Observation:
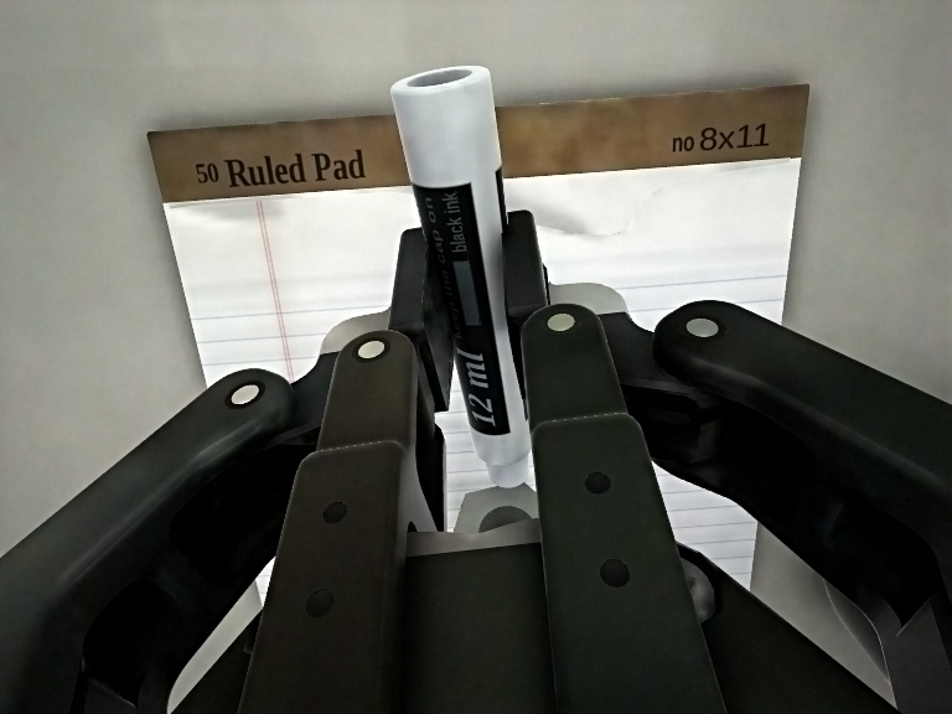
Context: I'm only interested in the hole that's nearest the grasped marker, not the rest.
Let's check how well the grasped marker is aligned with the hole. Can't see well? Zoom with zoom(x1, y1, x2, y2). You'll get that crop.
zoom(260, 220, 650, 610)
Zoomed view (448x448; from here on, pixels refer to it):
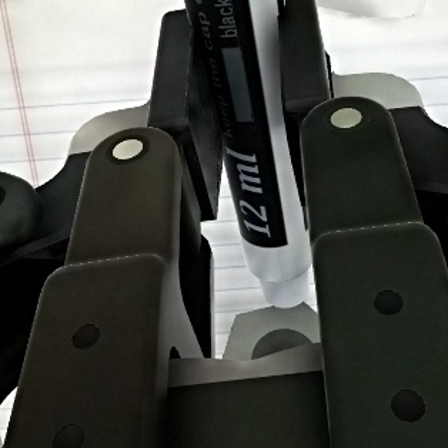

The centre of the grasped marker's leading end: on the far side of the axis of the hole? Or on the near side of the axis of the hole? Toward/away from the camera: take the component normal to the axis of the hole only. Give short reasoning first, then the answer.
Leading end at [286, 288], hole at [285, 360]
Gap along the axis ≈ 20.8 mm
Pushed straight in, it lands at [285, 325]
Its miss has a component of 34.8 px to the far side
Scale that way ≈ 3.49 px/mm
Offset = 34.8 / 3.49 = 10.0 mm
=> far side

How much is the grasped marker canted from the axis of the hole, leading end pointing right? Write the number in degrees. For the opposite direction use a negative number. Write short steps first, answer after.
Leading end at [286, 288]
50 mm back along its center line: [257, 128]
If it were straight, that would be at [289, 160]
The difference has a component of 33.5 px left
At about 5.08 px/mm, that's 33.5 / 5.08 = 6.6 mm
Its back end leans asin(6.6 / 50) = 8° that way, so its leading end points right
=> 8

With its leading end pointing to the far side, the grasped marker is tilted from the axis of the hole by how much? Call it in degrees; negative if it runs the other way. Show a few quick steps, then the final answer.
If it were straight, the grasped marker would be seen about 29° from end-on
It's seen about 40° from end-on
Its back end leans 40 - 29 = 11° to the far side, so its leading end points to the near side
=> -11

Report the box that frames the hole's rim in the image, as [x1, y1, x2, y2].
[251, 328, 318, 394]

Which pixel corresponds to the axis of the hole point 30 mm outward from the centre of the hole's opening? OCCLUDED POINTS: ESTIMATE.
[286, 308]

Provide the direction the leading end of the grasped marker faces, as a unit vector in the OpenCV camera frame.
[0.15, 0.78, 0.61]

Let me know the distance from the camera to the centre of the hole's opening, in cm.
17.4 cm
